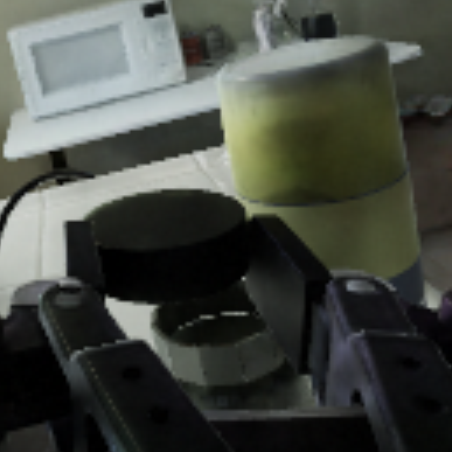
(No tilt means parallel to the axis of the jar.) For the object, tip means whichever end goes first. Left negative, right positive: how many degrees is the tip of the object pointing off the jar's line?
-5°
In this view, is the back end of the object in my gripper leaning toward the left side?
No
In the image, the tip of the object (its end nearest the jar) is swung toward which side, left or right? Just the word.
left
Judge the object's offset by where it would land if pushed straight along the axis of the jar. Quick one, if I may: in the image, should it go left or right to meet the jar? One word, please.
right
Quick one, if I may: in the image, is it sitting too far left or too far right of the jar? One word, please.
left
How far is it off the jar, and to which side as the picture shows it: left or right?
10.8 mm to the left
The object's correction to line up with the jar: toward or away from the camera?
Away
